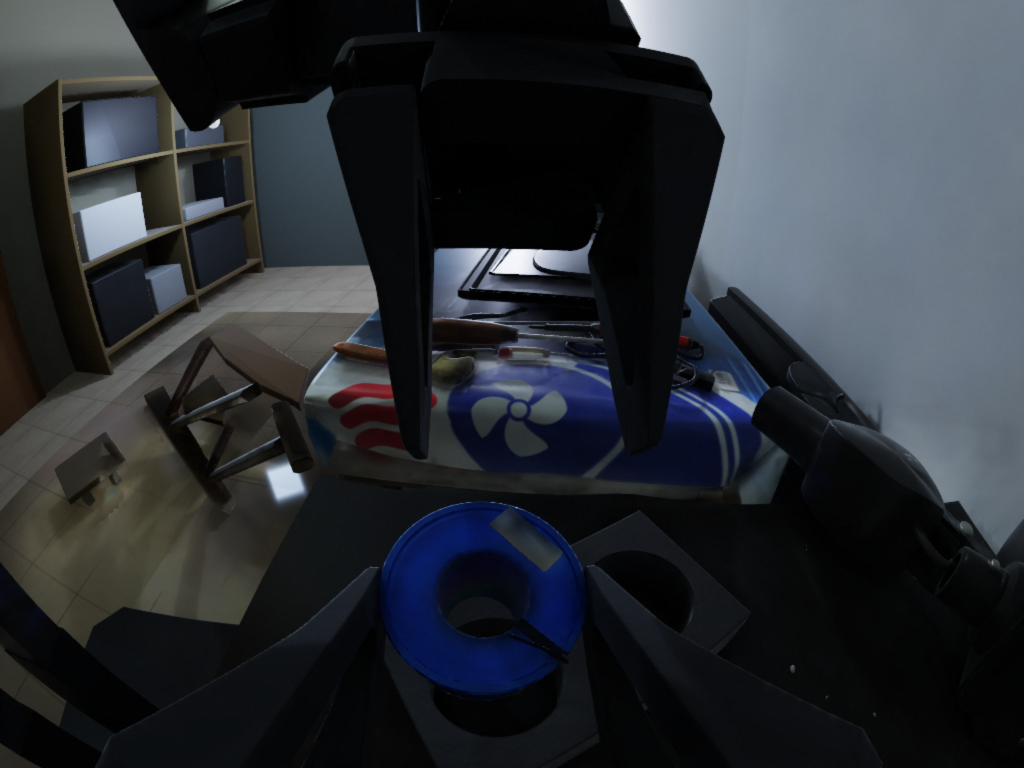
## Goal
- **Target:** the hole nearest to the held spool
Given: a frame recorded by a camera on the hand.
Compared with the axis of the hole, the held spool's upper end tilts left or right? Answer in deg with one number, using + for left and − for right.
-2
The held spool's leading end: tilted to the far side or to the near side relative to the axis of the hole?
Far side
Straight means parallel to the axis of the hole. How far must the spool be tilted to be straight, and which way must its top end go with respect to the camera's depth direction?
15 degrees, top end away from the camera
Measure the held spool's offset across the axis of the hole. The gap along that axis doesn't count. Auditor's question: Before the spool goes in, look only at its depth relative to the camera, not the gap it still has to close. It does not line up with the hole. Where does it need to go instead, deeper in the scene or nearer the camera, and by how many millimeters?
Nearer the camera, 1 mm
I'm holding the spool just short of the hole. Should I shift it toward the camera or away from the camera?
I should shift it toward the camera.
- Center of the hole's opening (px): (495, 674)
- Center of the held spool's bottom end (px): (480, 629)
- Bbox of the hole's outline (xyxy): [426, 617, 564, 737]
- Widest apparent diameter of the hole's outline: 138 px
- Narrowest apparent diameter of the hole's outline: 118 px
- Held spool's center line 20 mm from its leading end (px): (481, 613)
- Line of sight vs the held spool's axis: 13°
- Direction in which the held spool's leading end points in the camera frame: [-0.07, 0.69, 0.72]
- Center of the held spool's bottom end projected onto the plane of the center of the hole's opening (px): (482, 672)
